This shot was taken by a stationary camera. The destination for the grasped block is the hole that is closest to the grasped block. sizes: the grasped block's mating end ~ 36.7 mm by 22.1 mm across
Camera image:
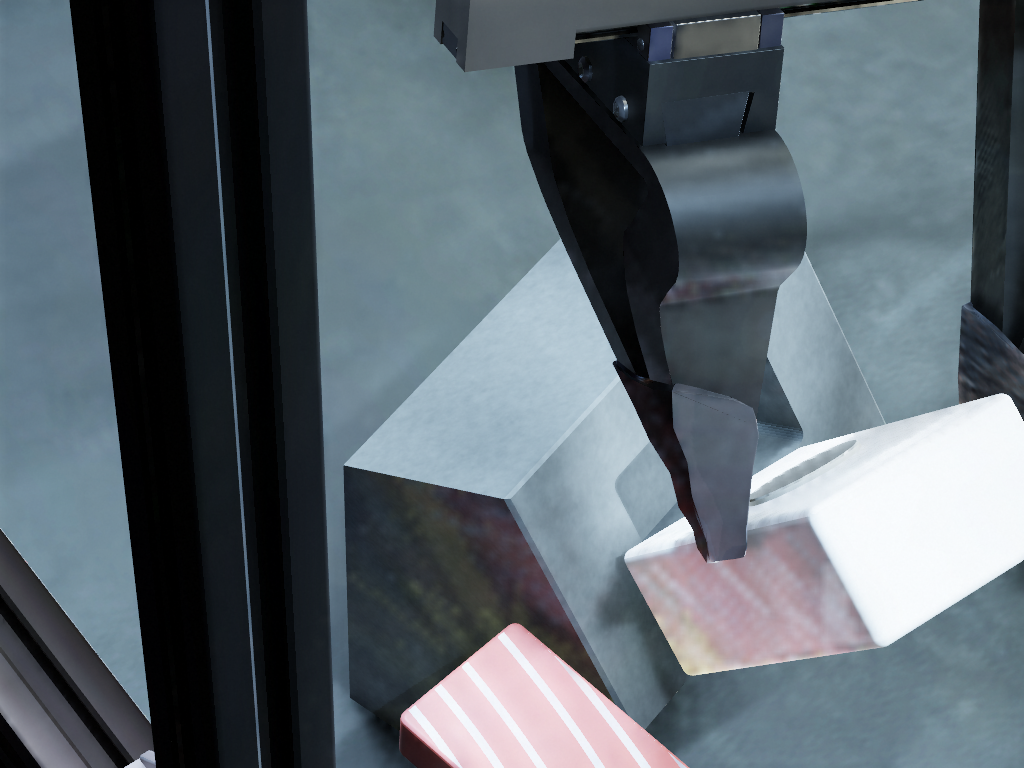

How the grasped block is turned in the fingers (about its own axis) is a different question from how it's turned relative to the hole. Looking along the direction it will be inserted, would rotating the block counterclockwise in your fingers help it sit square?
No
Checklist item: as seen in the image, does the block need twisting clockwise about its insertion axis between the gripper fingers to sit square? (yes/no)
Yes
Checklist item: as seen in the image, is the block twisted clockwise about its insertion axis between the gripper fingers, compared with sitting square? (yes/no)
No
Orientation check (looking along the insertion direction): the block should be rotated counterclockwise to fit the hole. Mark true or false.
True
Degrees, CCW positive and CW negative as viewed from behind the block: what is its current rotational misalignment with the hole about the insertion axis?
-12.6°
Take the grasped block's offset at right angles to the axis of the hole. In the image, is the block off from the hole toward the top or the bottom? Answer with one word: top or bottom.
bottom
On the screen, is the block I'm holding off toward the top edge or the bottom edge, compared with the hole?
bottom
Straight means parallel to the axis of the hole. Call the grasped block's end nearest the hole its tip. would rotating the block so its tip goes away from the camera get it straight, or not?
no
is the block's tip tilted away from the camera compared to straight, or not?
yes
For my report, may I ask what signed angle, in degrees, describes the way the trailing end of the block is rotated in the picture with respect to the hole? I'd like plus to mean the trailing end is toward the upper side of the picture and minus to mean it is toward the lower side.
+10.1°
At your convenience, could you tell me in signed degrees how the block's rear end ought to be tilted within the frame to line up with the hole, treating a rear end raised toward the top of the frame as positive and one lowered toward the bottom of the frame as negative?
-10.1°
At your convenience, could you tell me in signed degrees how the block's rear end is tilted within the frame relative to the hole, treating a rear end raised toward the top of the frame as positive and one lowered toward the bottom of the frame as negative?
+10.1°
